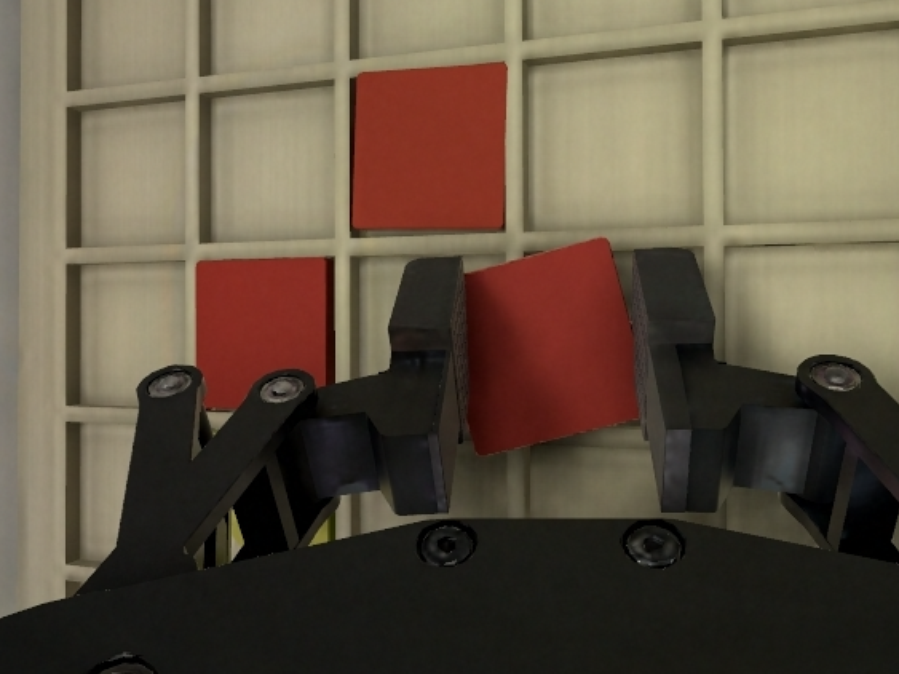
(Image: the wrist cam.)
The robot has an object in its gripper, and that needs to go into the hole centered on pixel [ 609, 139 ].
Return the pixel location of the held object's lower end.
(540, 345)

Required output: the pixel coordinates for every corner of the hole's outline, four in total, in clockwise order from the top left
(521, 59), (703, 39), (704, 226), (522, 233)

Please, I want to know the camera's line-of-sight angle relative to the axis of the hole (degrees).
14

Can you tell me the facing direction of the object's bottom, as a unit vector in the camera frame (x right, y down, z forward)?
[0.11, -0.12, 0.99]

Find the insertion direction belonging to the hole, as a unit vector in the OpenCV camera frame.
[0.32, 0.01, 0.95]

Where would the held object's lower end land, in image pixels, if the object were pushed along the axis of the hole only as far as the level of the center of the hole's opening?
(550, 344)

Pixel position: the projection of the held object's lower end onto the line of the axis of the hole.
(602, 130)

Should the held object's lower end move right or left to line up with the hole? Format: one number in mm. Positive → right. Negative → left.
8.9

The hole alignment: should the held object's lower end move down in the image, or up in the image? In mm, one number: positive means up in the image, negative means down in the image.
30.3

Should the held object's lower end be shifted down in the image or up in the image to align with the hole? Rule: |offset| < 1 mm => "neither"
up

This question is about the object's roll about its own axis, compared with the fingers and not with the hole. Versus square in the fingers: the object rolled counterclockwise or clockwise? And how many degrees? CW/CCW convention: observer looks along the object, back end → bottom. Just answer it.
13° counterclockwise

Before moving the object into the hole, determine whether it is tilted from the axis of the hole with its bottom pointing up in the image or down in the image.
up

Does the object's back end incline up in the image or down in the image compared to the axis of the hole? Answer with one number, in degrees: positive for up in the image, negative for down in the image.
-7

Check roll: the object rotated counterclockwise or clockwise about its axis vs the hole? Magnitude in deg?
14° counterclockwise

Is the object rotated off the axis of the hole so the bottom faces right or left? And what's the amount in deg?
12° left

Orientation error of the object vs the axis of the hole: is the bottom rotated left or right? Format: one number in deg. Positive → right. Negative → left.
-12

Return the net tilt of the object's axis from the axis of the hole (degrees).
14
